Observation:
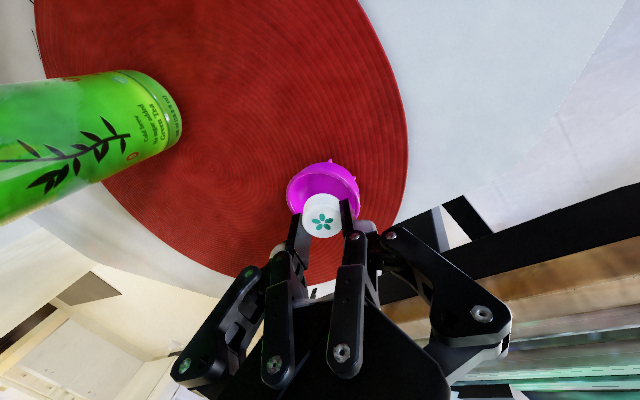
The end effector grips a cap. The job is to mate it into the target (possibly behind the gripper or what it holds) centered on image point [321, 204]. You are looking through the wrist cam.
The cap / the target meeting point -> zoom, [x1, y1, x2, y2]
[260, 140, 390, 270]
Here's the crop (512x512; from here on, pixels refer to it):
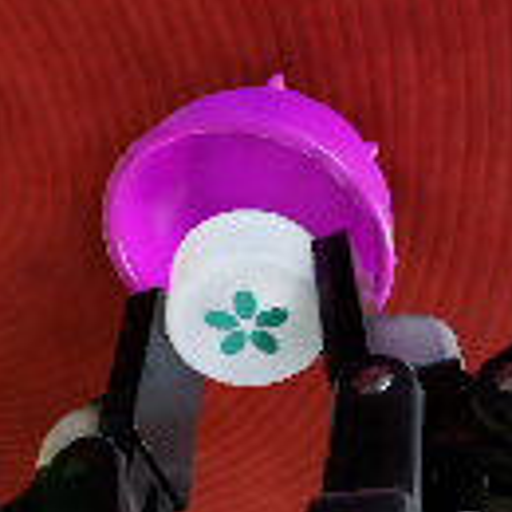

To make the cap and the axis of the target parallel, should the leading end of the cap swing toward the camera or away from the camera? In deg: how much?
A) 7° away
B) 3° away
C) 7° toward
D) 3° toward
C

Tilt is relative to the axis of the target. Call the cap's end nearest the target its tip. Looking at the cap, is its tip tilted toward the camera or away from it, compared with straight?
away

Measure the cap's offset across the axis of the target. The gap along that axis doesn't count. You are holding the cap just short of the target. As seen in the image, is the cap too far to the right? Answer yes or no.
Yes

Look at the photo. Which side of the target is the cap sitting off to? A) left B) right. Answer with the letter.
B

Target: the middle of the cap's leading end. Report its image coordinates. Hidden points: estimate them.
(249, 274)

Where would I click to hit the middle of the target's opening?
(241, 252)

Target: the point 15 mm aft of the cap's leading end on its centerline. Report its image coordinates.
(247, 322)

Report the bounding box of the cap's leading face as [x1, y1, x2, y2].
[172, 208, 326, 335]

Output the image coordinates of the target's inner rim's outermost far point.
(202, 341)

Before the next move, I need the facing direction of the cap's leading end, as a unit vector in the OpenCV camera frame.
[0.03, -0.53, 0.84]

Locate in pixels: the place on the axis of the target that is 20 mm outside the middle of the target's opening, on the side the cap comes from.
(212, 315)

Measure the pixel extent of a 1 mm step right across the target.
5.1

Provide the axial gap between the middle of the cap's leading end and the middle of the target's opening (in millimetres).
6 mm

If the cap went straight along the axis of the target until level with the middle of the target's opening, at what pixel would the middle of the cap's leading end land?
(256, 257)
